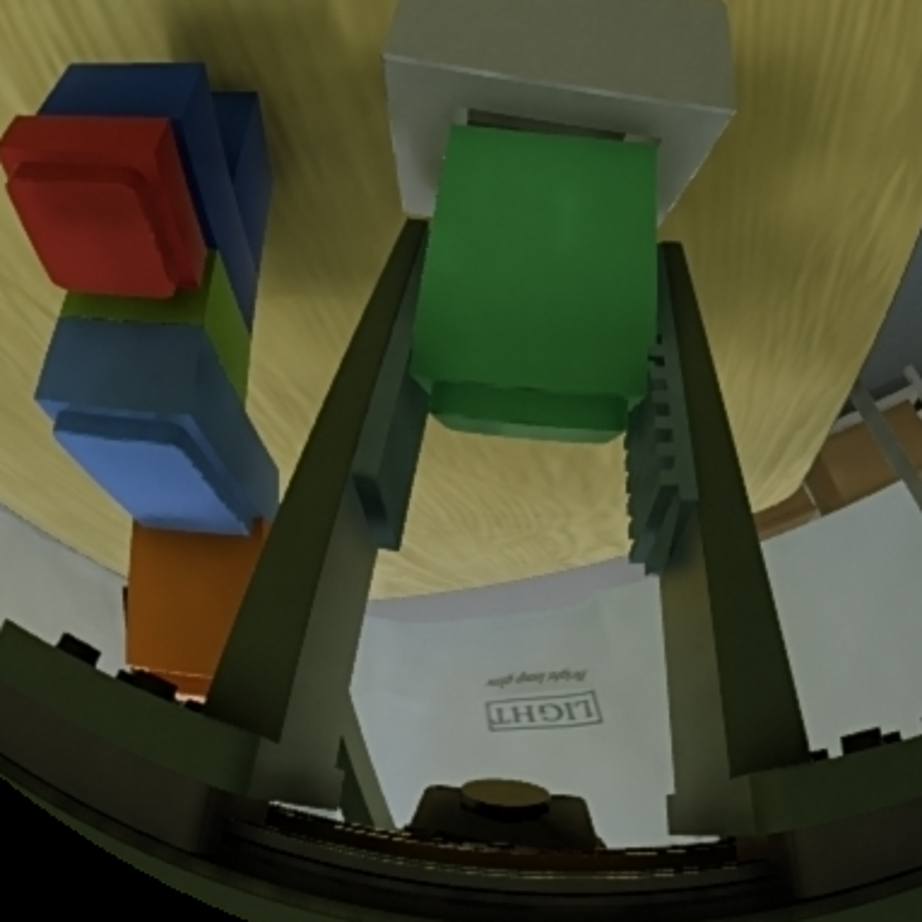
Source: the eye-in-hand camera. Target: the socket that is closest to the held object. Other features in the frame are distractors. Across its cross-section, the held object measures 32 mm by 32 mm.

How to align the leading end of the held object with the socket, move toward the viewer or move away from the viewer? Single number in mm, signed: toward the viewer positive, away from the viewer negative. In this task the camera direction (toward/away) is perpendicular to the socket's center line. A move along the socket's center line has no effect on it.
-3

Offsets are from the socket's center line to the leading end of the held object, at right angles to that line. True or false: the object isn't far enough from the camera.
True

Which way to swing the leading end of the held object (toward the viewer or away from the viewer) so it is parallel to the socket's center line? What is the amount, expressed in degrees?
0°

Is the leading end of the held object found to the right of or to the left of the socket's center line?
right

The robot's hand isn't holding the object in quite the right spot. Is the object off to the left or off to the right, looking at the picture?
It's off to the right.

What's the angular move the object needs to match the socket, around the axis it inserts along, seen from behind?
5 degrees clockwise

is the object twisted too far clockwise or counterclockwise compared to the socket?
counterclockwise

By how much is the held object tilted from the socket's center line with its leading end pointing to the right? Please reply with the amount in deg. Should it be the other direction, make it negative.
-1

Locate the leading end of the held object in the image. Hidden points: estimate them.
(549, 180)

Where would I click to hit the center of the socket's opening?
(545, 172)

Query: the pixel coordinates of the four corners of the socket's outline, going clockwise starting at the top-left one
(452, 105), (663, 138), (618, 221), (452, 197)

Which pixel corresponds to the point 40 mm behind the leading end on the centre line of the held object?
(528, 412)

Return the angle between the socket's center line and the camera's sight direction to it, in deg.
62°

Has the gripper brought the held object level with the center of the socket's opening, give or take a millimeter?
no

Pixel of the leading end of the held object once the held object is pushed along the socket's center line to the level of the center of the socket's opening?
(551, 164)

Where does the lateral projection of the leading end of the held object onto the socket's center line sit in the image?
(544, 188)

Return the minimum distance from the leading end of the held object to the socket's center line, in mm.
3 mm
